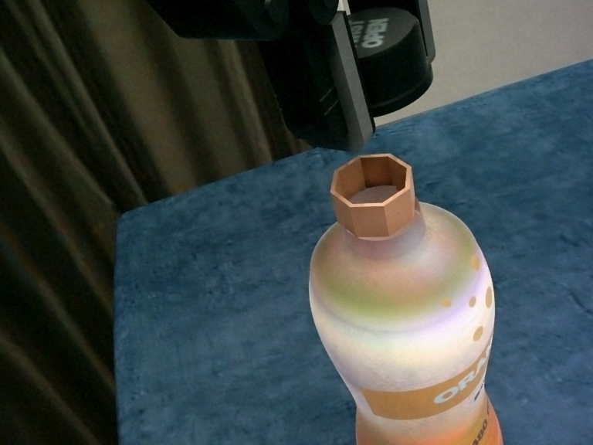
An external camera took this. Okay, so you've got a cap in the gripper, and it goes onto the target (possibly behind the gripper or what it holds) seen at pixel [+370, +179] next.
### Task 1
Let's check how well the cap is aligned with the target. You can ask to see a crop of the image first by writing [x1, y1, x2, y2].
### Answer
[270, 0, 540, 270]
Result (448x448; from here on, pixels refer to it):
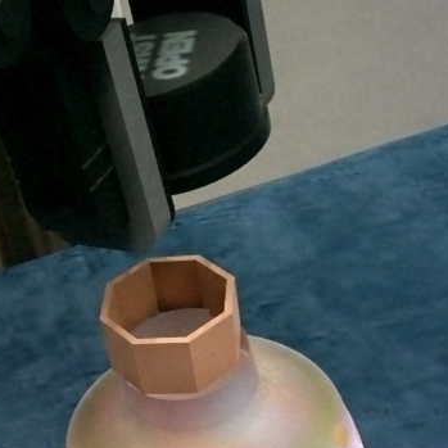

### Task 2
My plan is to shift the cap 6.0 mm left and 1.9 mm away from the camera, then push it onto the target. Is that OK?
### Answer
Not yet. Swing the cap's top 5° right and 4° towards the camera, pivoting on its bottom. Then make that move, and slide it straight on.
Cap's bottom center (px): (174,144)
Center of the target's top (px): (167,297)
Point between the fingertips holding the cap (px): (160,139)
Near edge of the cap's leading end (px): (183,193)
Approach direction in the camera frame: [0.21, 0.71, 0.67]
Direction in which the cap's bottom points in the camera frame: [0.29, 0.74, 0.61]
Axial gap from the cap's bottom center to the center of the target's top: 35.1 mm
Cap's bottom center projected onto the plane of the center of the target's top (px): (199,298)
